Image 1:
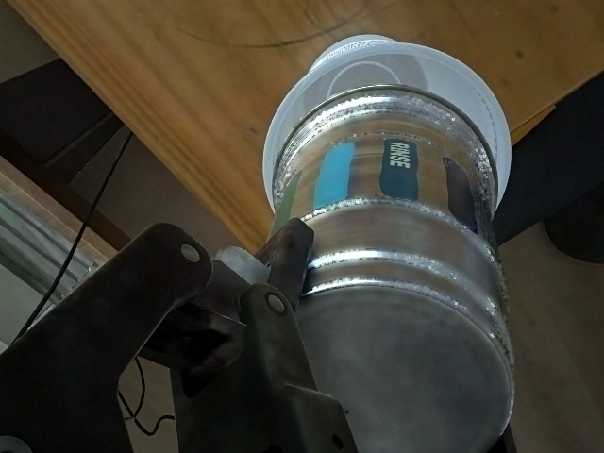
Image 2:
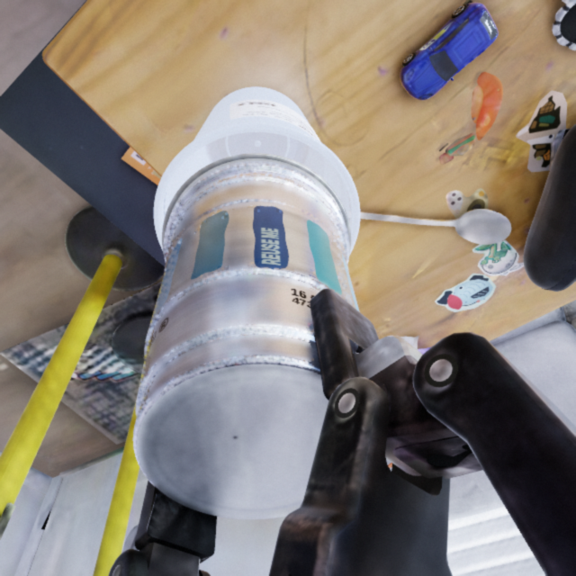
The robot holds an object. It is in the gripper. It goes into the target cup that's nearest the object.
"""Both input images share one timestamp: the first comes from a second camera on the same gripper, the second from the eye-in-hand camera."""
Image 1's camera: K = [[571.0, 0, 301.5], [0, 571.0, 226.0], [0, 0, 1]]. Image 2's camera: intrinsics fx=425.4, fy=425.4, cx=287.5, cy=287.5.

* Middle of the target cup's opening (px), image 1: (385, 171)
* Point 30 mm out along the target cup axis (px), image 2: (259, 258)
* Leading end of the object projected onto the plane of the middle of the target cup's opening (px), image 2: (257, 221)
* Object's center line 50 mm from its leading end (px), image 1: (379, 251)
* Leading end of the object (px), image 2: (258, 247)
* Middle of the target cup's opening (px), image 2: (258, 228)
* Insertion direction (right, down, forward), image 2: [-0.06, -0.62, 0.78]
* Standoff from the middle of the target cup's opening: 27 mm
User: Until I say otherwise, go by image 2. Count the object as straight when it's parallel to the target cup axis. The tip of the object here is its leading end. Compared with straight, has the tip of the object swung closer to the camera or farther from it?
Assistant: farther
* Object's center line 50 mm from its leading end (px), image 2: (257, 301)
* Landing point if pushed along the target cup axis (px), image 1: (376, 172)
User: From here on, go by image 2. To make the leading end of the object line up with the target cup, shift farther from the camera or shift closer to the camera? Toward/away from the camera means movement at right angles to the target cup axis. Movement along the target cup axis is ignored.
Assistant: Farther
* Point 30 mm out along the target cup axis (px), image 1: (392, 196)
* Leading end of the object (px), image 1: (381, 194)
